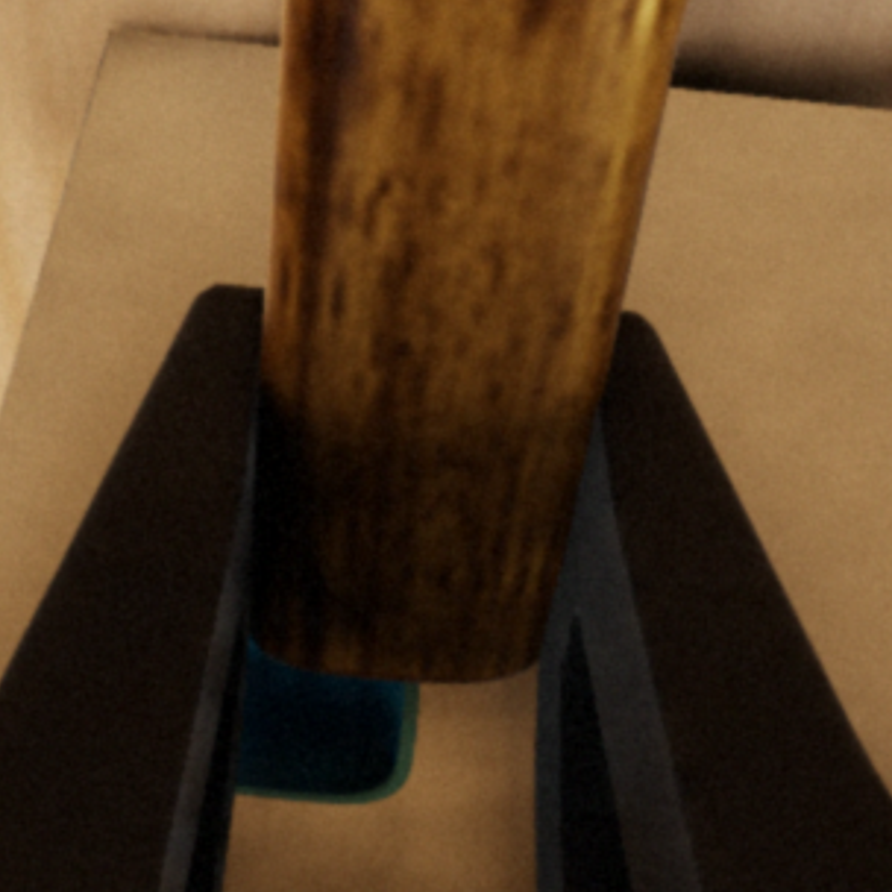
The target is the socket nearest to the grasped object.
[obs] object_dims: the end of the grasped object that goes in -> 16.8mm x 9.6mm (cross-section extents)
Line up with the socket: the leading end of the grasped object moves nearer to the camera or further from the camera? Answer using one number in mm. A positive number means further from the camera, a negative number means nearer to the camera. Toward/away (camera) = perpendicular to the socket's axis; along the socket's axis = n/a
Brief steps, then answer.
Leading end at [395, 630], socket at [254, 707]
Gap along the axis ≈ 10.6 mm
Pushed straight in, it lands at [383, 727]
Its miss has a component of 11.6 px nearer to the camera
Scale that way ≈ 14.09 px/mm
Offset = 11.6 / 14.09 = 0.8 mm
So: 0.8
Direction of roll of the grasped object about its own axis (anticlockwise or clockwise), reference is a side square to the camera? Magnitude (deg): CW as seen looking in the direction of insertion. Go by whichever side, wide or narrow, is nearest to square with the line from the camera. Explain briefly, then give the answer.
Across its leading end, its midline runs from [270, 623] to [519, 637]
Square to the camera, that would run from [271, 614] to [519, 647]
So it's rolled about 5° anticlockwise
So: anticlockwise, 5°
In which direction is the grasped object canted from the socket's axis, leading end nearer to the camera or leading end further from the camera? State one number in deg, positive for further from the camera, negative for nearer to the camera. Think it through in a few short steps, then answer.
If it were straight, the grasped object would be seen about 34° from end-on
It's seen about 34° from end-on
Its rear end leans 34 - 34 = 0°
So: 0
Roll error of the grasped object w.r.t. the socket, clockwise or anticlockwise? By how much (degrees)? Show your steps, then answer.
Across its leading end, its midline runs from [270, 623] to [519, 637]
Matched to the socket, that would run from [271, 616] to [519, 645]
So it's rolled about 4° anticlockwise
So: anticlockwise, 4°
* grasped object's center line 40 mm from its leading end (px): [464, 84]
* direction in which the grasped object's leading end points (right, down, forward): [-0.05, 0.63, 0.77]
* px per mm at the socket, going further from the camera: 14.0
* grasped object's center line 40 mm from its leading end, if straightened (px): [458, 87]
